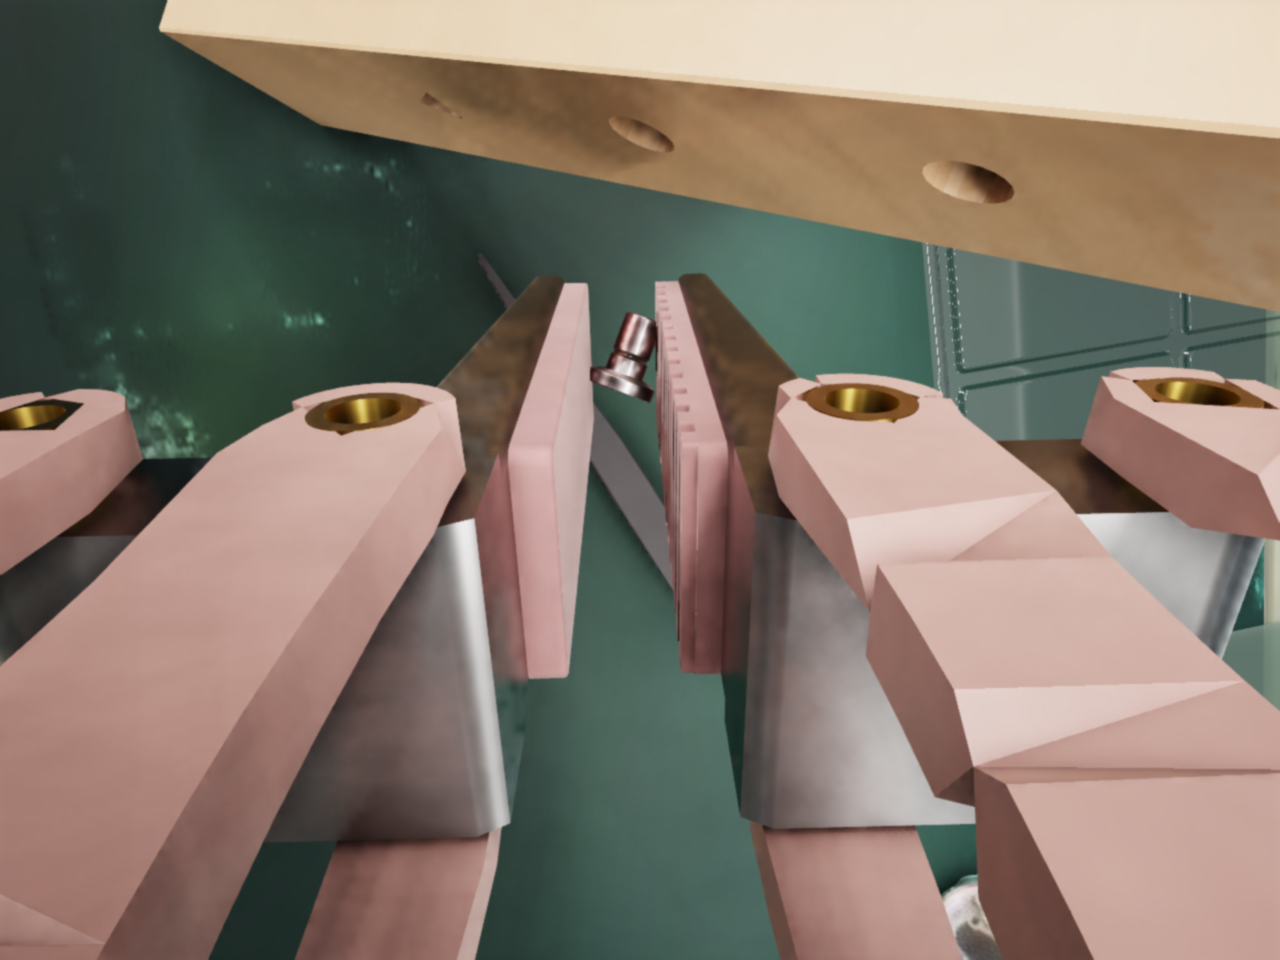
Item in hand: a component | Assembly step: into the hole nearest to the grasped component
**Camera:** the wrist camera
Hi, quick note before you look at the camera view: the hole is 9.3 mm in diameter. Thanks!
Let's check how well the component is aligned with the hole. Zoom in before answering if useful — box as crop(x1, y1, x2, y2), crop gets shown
crop(540, 60, 930, 450)
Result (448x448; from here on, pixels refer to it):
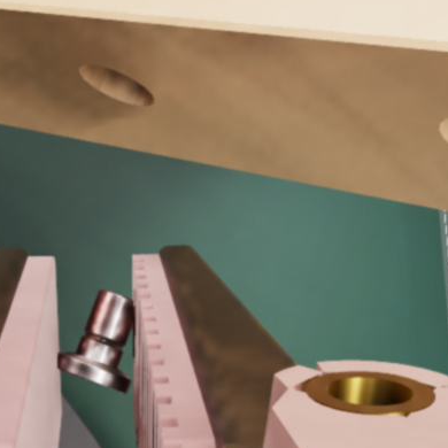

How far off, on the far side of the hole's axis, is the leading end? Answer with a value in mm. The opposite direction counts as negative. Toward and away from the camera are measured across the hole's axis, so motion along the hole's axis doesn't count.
-3.2

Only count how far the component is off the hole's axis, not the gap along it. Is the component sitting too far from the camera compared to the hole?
No

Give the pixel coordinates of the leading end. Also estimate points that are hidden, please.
(120, 296)

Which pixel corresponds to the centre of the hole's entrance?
(116, 86)

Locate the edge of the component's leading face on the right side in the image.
(140, 304)

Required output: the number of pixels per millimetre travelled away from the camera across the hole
2.8

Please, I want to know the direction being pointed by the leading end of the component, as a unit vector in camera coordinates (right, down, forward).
[0.35, -0.93, -0.11]

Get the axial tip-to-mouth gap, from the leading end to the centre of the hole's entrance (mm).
22.5 mm

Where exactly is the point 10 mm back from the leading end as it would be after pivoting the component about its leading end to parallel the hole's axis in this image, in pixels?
(88, 377)

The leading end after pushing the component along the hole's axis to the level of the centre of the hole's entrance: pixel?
(192, 109)
